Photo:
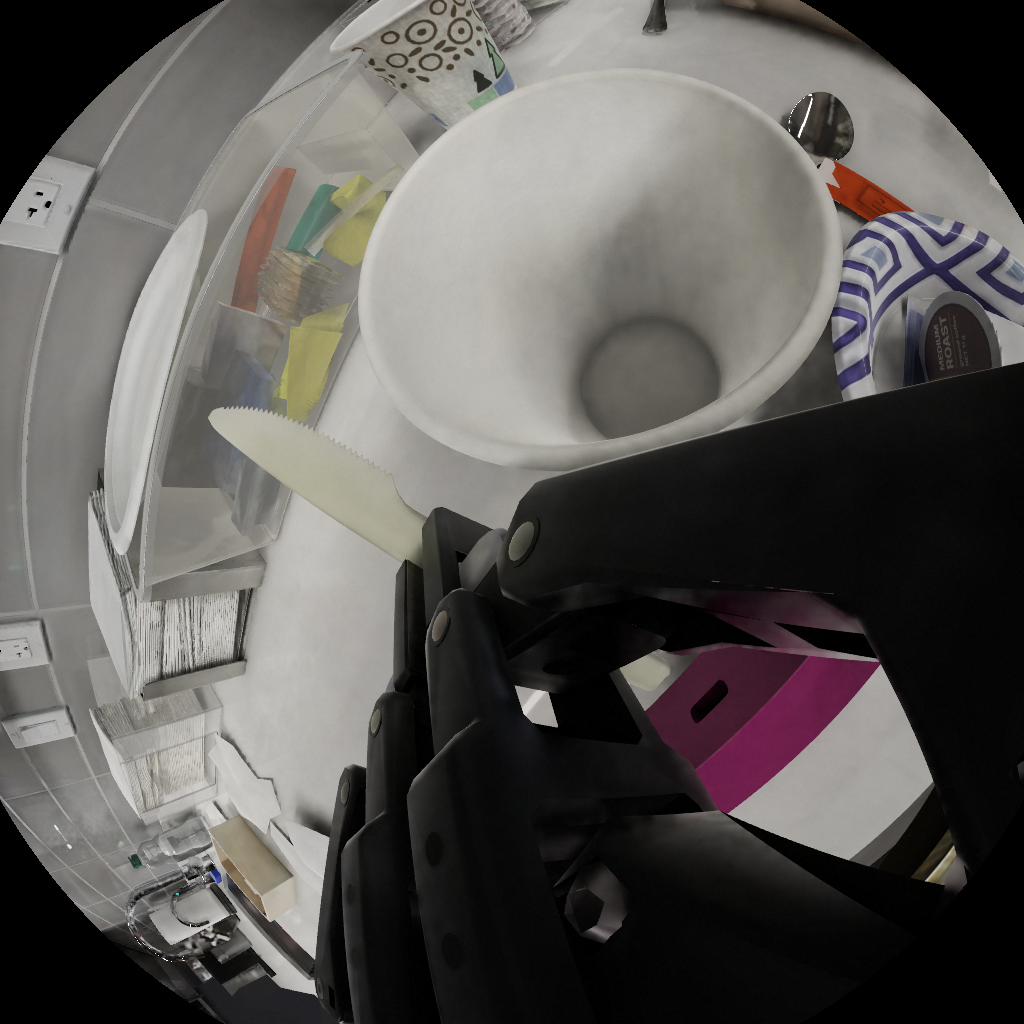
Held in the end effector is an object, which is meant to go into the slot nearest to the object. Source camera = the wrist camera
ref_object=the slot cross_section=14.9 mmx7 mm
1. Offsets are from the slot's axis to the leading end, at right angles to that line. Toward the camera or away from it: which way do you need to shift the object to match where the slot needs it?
Toward
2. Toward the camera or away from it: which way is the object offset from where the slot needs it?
Away
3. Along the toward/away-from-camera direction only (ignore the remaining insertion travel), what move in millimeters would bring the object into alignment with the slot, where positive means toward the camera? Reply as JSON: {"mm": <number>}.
{"mm": 4}
